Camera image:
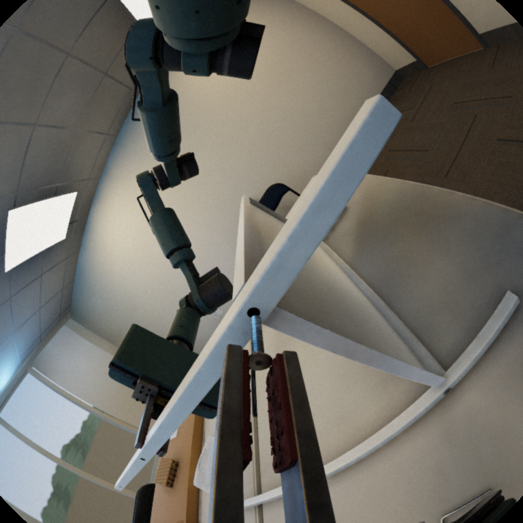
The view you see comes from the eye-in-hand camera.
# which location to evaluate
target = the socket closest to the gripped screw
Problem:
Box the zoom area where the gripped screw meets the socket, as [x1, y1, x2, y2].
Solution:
[200, 260, 310, 370]
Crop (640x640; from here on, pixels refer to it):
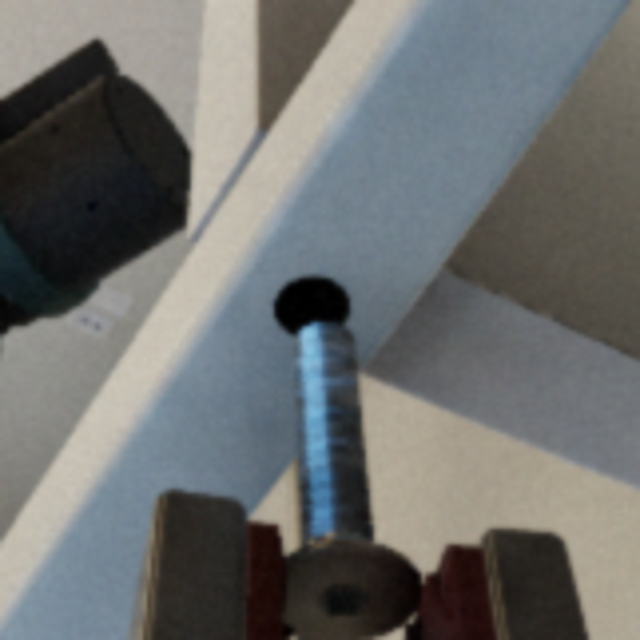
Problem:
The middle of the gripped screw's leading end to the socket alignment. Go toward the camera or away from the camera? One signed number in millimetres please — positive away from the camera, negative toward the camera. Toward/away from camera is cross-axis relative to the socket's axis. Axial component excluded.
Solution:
2.6
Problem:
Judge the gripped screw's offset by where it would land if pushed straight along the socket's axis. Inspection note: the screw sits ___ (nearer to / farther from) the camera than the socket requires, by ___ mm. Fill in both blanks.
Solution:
Nearer to, 2.6 mm
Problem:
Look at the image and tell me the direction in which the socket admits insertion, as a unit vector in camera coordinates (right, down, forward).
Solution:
[-0.07, -0.36, 0.93]
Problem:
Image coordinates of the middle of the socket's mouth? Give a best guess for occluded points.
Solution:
[312, 307]
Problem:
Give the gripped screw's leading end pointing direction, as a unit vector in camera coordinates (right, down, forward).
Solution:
[-0.06, -0.46, 0.89]
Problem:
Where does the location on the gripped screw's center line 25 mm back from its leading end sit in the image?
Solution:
[341, 591]
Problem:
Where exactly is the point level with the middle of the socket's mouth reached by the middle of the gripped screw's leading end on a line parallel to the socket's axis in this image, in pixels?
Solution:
[318, 280]
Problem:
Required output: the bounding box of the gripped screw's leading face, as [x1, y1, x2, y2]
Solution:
[292, 317, 355, 363]
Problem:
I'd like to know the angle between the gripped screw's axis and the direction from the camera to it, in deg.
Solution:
41 degrees
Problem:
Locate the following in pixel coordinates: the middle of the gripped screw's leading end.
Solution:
[323, 340]
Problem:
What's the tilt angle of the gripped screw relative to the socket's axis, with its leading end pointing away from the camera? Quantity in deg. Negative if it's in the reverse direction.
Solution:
-6
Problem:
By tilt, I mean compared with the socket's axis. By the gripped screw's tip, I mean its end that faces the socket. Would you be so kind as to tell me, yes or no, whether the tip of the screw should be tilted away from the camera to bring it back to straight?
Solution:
Yes
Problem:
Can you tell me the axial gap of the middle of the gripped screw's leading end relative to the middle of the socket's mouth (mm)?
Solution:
8.7 mm
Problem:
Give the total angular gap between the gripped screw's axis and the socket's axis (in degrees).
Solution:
6 degrees
